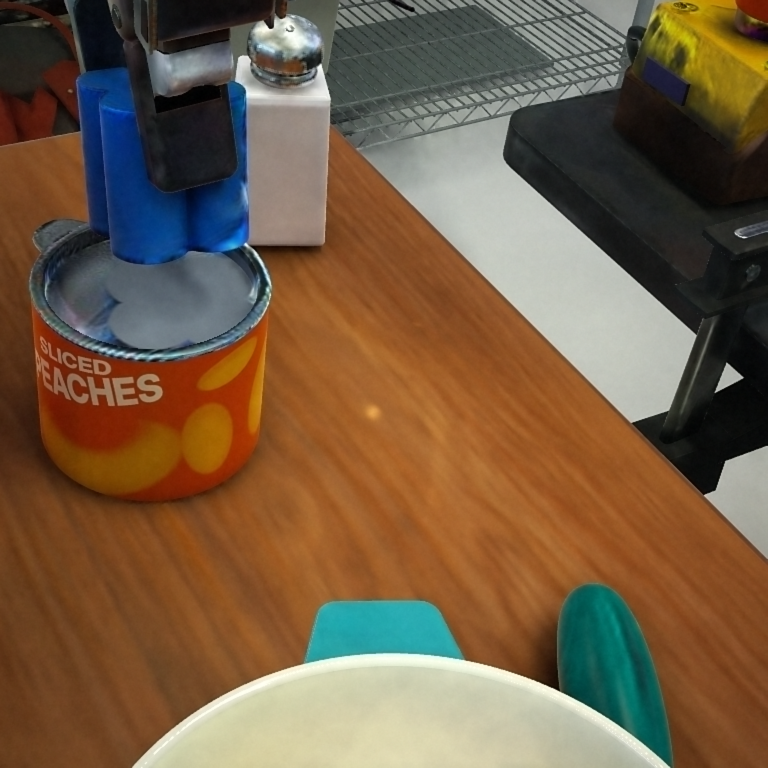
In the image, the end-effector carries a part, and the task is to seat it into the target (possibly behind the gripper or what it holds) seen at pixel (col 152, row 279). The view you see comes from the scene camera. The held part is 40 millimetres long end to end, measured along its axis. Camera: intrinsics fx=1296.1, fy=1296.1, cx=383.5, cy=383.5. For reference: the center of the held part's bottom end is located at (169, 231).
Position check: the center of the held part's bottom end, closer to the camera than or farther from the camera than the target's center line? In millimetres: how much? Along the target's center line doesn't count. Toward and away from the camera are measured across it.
farther, 1.7 mm

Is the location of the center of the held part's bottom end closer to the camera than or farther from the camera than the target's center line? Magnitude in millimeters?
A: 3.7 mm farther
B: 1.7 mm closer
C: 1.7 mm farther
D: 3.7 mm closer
C

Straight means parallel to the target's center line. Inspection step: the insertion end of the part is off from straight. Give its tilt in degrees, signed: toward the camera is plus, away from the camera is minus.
11.2°

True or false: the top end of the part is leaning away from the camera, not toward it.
True
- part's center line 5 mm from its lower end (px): (168, 213)
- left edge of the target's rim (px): (42, 277)
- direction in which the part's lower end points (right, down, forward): [-0.03, 0.86, 0.51]
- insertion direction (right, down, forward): [-0.12, 0.75, 0.65]
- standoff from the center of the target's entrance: 14.9 mm
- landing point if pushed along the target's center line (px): (168, 276)
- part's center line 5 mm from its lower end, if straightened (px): (169, 215)
